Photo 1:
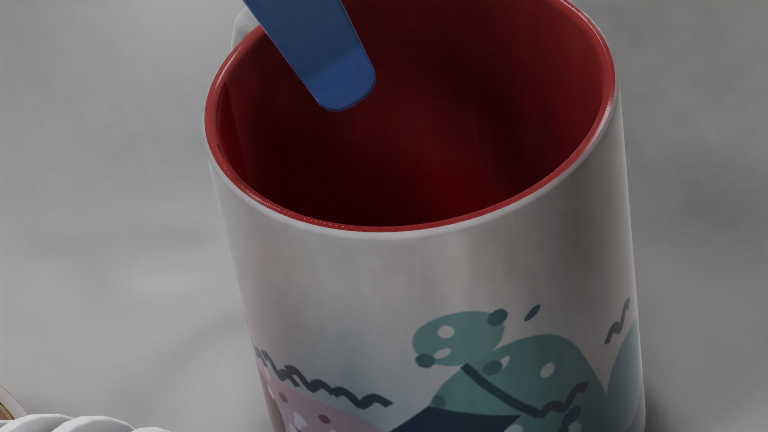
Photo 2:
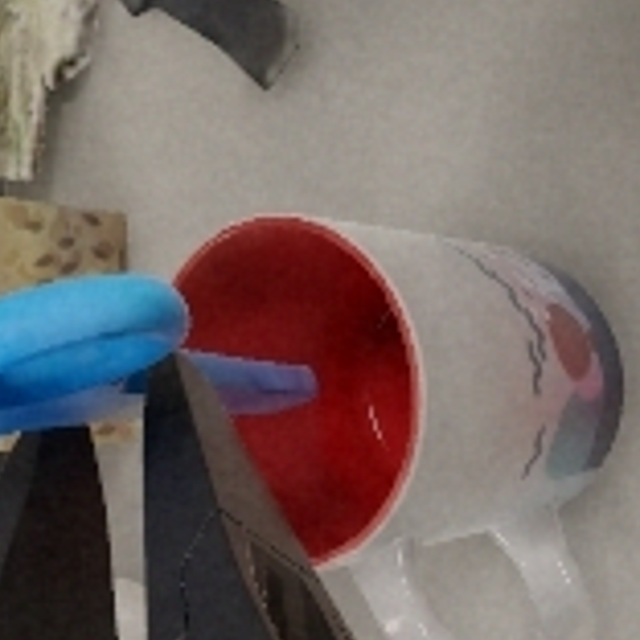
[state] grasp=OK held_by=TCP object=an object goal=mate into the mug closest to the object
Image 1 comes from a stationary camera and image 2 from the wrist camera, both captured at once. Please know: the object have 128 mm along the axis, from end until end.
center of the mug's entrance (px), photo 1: (408, 92)
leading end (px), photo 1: (353, 98)
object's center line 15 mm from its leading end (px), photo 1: (321, 45)
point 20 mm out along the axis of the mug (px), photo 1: (395, 11)
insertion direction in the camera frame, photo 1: [0.13, 0.74, 0.66]
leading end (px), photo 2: (297, 390)
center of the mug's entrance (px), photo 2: (262, 393)
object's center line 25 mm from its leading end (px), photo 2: (248, 389)
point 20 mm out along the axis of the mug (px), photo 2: (200, 395)
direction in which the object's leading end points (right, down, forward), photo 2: [0.57, 0.05, 0.82]
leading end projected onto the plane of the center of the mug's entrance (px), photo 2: (299, 390)
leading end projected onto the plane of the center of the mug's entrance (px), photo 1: (353, 101)
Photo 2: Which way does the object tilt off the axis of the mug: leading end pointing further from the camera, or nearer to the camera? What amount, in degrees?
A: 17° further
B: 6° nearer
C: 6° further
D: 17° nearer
A
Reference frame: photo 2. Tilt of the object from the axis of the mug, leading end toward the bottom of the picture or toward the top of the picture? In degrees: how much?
down, 1°
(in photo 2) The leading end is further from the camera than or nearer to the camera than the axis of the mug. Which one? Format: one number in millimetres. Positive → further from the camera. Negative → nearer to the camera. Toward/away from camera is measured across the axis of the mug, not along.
-11
